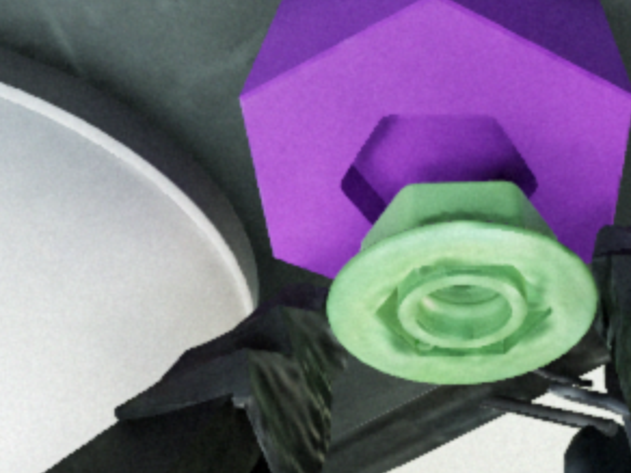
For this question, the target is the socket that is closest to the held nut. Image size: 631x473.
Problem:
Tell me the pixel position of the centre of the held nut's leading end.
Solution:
(459, 238)
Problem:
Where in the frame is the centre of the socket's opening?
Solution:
(438, 185)
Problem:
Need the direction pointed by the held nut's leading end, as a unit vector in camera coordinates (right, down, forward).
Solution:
[-0.04, -0.66, 0.75]
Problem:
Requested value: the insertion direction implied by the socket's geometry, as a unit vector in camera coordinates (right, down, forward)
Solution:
[0.00, -0.58, 0.81]
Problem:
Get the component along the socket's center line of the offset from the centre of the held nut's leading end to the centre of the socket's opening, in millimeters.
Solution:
10.3 mm
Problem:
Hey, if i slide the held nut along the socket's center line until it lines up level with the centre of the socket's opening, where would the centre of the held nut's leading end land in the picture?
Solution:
(458, 189)
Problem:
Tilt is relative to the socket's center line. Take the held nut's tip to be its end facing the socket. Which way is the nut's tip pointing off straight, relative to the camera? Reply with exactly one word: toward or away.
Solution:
toward
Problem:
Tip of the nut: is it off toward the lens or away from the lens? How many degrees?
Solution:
Toward the lens, 5°
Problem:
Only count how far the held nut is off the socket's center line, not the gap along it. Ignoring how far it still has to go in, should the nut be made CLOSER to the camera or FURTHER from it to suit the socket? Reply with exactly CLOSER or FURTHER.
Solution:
CLOSER
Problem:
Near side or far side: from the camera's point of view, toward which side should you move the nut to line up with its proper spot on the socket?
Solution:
Near side
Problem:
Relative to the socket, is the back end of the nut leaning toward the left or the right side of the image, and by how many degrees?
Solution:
Toward the right side, 2 degrees
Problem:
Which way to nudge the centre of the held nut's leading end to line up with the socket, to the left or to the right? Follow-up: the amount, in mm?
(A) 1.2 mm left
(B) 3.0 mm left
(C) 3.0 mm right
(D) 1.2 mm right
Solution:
B
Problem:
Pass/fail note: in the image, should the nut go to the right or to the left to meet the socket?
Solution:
To the left
